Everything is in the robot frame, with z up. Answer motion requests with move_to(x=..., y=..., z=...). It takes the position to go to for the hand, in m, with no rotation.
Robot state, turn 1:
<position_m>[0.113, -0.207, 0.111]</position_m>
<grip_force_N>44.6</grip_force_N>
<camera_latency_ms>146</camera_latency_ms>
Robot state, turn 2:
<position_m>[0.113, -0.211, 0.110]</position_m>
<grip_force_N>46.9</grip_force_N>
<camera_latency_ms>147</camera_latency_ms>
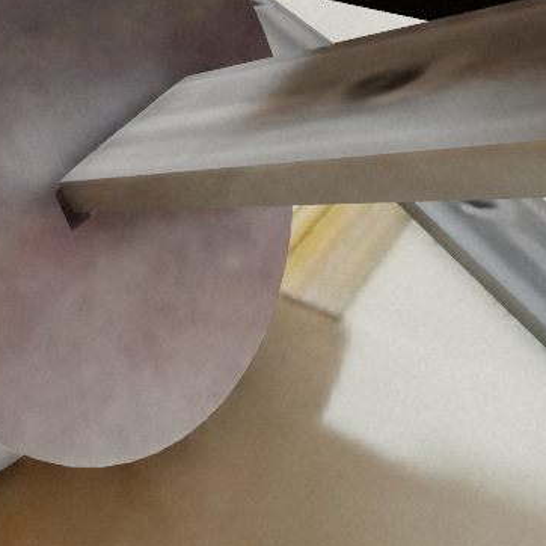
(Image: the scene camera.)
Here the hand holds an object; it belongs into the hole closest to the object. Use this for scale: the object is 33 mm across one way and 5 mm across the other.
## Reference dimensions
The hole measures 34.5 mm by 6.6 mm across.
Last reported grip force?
46.9 N
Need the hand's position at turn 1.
[0.113, -0.207, 0.111]
